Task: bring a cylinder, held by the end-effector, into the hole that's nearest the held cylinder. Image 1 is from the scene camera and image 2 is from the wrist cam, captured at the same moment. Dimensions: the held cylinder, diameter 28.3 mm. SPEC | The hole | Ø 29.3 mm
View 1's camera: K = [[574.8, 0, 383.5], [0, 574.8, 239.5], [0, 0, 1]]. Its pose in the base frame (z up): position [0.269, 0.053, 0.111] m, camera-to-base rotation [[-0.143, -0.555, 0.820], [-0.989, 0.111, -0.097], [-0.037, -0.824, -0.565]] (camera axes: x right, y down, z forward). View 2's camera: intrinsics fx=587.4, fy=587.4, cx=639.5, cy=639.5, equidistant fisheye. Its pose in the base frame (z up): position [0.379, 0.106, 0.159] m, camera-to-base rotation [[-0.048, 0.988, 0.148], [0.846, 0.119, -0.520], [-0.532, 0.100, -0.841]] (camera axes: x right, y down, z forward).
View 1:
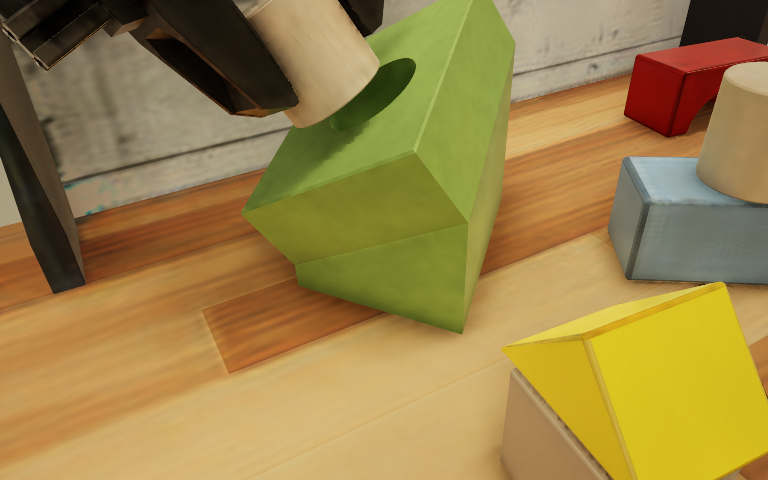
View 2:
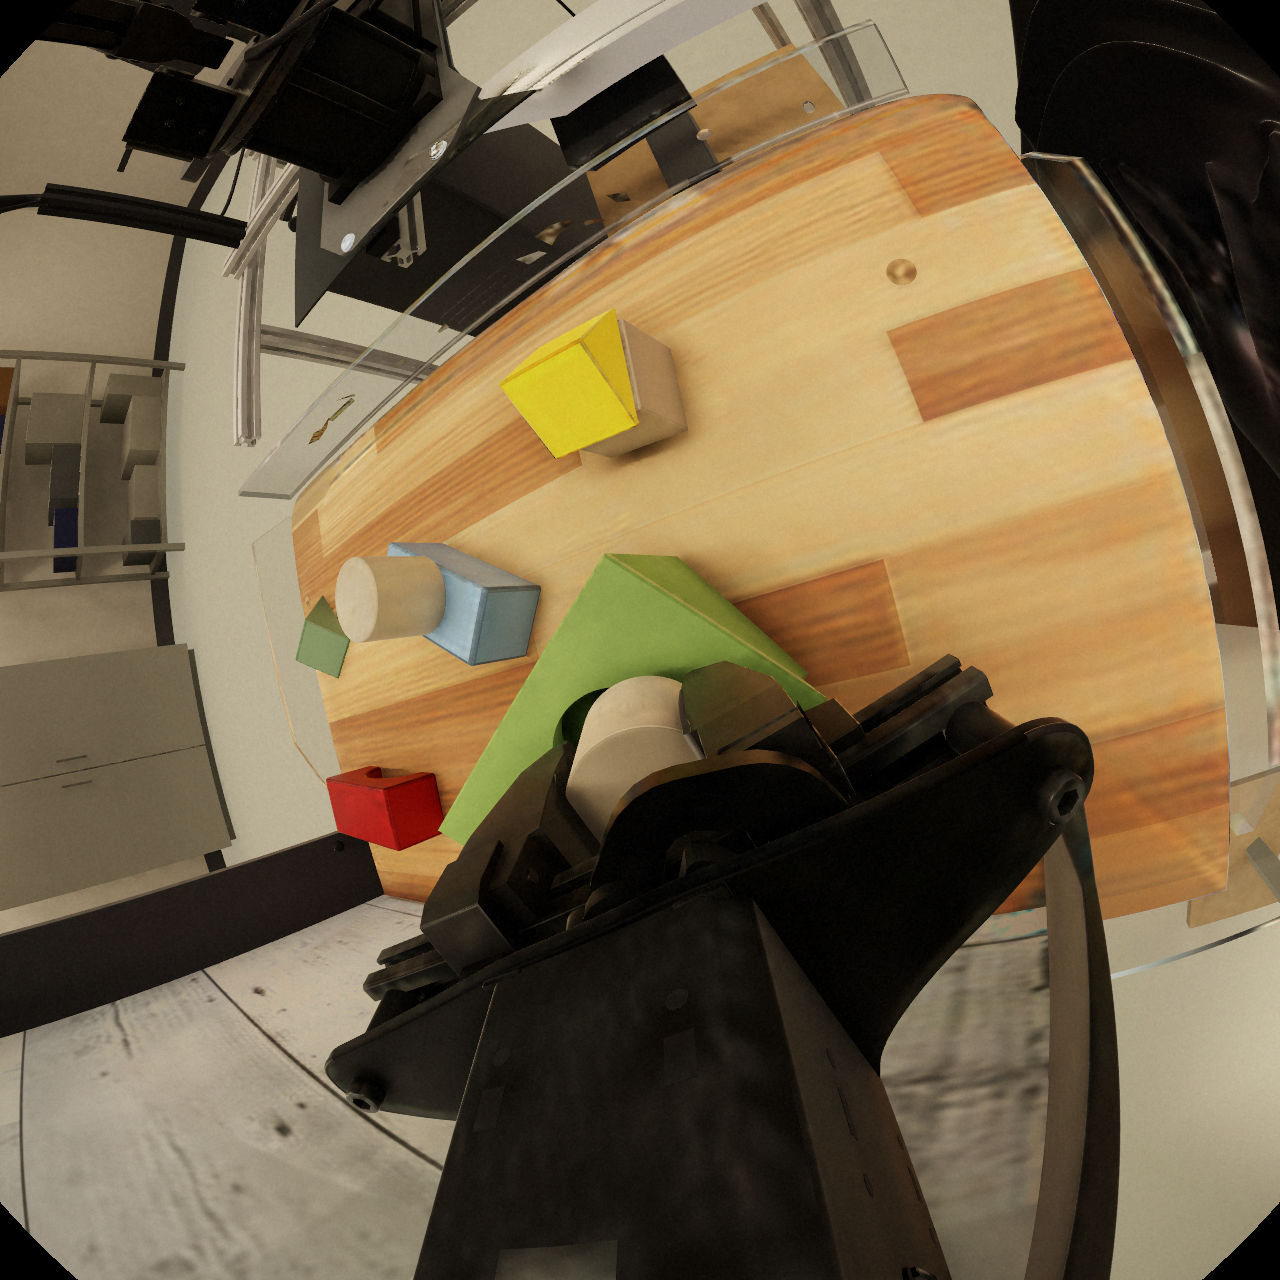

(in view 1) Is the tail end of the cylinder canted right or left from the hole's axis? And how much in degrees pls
2 degrees right

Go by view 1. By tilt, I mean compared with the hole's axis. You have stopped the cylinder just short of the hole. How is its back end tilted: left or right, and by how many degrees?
Right, 2°

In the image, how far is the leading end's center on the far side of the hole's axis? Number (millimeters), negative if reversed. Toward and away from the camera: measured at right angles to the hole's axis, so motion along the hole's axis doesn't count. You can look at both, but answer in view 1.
-4

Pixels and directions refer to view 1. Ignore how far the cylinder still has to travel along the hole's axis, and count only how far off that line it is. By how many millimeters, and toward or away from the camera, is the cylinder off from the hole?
4 mm toward the camera.

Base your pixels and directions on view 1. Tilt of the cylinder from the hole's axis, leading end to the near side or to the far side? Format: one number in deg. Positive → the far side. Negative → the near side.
-4

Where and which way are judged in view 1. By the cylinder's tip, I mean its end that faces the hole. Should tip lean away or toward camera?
away

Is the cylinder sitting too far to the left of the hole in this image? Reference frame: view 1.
Yes
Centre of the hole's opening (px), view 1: (371, 93)
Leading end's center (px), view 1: (337, 93)
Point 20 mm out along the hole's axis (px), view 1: (327, 34)
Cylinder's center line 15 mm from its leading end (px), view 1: (301, 46)
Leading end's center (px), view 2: (649, 739)
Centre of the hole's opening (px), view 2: (617, 750)
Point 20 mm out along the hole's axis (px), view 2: (614, 783)
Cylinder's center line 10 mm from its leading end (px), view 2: (649, 758)
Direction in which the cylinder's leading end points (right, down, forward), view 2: [0.01, -0.22, 0.98]
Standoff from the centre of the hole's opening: 8 mm
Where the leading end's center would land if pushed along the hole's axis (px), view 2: (648, 728)
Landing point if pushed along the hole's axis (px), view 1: (353, 115)

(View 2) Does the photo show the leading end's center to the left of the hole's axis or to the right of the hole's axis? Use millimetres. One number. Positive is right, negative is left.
7

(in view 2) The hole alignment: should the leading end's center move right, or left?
Left
